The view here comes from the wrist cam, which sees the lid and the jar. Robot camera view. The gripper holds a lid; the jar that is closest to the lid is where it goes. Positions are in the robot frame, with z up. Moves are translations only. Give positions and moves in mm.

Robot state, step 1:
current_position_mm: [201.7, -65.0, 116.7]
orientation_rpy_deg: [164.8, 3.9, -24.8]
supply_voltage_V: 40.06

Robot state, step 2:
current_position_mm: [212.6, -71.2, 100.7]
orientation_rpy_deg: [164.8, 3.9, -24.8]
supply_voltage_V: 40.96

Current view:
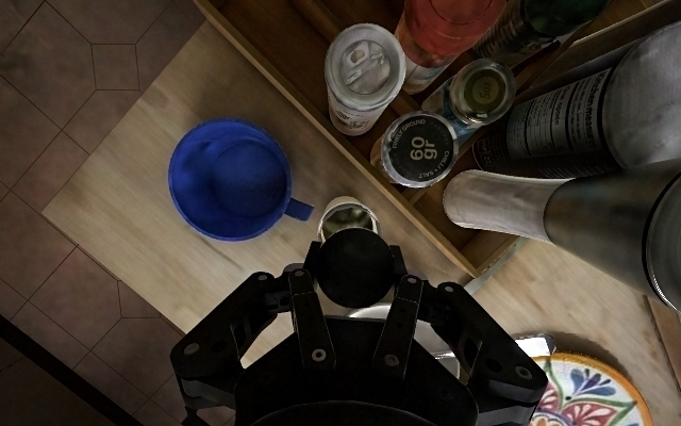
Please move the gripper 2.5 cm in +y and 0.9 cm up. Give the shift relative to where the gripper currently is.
[0.0, 25.0, 9.0]
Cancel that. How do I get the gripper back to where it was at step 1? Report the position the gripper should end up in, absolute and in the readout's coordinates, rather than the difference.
[201.7, -65.0, 116.7]
